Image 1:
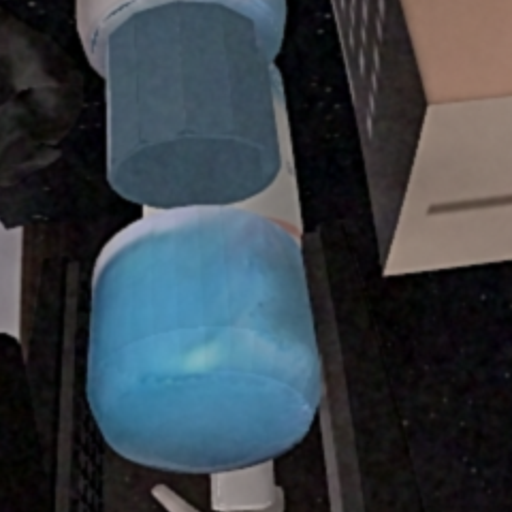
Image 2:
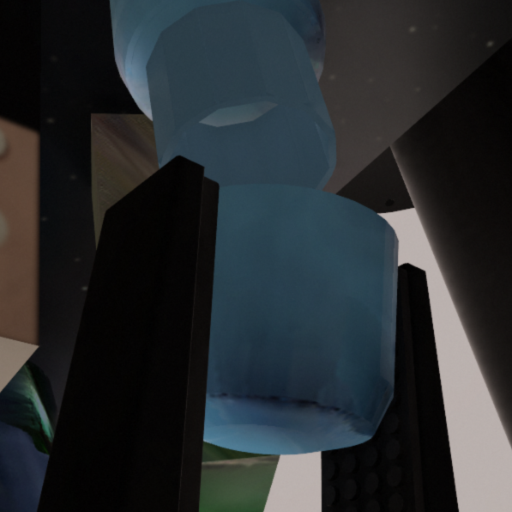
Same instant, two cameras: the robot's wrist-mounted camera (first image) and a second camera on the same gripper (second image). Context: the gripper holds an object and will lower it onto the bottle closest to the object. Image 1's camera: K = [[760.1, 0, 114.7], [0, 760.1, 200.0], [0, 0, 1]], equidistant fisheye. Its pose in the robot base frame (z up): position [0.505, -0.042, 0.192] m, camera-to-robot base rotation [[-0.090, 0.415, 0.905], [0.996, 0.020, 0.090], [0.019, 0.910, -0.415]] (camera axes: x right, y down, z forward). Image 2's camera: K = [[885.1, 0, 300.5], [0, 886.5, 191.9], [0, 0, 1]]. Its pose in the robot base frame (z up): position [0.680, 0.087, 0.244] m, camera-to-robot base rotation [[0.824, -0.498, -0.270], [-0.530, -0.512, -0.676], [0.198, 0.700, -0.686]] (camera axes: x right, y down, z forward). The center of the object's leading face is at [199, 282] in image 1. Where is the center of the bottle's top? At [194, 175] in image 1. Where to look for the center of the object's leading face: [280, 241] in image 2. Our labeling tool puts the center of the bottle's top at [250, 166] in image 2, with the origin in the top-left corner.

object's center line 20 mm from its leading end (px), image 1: [204, 374]
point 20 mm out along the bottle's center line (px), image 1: [200, 276]
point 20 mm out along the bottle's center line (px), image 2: [269, 248]
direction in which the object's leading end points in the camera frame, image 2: [0.07, -0.87, 0.48]
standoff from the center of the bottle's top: 20.2 mm
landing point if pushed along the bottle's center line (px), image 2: [260, 158]
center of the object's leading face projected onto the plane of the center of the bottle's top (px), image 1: [193, 181]

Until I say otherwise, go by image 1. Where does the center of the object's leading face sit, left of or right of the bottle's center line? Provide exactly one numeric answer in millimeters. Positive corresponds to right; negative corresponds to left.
-0.2

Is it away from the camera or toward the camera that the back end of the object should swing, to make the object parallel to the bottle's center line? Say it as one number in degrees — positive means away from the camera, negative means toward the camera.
22

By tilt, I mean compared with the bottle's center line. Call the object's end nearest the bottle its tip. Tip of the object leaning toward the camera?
No

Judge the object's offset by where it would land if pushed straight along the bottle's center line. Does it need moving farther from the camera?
No.
